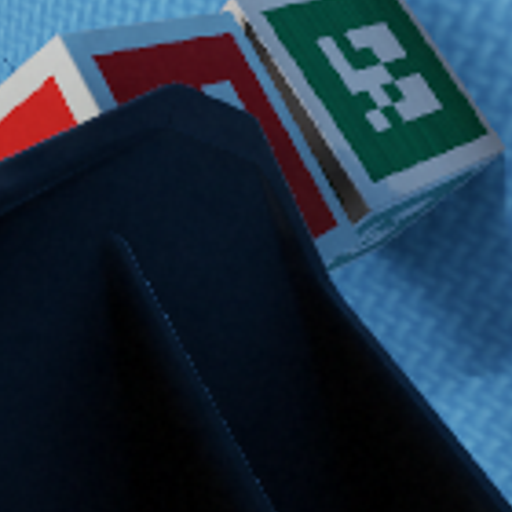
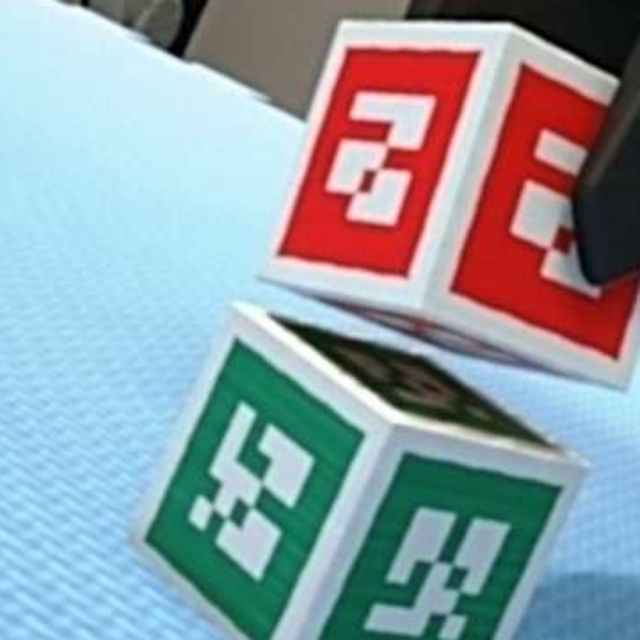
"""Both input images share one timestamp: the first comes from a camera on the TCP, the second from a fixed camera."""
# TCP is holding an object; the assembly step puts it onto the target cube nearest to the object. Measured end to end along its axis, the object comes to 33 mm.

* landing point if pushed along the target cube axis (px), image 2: (416, 384)
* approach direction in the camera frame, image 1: [0.74, -0.31, 0.59]
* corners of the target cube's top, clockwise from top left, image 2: (230, 299), (427, 351), (594, 466), (395, 420)
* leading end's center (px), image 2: (438, 336)
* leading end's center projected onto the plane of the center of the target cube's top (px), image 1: (238, 170)
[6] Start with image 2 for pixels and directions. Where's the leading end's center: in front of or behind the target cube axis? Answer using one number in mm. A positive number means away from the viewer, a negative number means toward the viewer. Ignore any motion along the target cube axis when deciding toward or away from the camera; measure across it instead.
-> 0.5
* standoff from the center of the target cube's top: 6.2 mm
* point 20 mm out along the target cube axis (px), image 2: (483, 227)
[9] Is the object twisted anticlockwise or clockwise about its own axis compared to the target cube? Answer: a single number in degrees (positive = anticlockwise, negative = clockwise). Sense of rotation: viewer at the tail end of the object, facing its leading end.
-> -7
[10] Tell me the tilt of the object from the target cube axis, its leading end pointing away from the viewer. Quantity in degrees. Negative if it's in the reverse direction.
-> -14
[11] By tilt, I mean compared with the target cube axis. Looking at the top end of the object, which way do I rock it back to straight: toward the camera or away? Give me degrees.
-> Toward the camera, 14°
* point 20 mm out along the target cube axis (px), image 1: (119, 209)
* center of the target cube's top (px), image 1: (235, 166)
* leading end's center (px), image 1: (204, 183)
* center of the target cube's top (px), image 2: (412, 383)
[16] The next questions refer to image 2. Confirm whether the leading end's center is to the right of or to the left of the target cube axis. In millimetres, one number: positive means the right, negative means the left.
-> 0.5
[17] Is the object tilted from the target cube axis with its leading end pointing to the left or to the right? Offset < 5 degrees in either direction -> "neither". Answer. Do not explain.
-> right
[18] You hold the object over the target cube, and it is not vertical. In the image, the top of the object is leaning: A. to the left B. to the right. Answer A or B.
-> A
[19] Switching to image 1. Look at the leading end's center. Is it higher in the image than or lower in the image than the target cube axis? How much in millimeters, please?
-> 0.6 mm lower
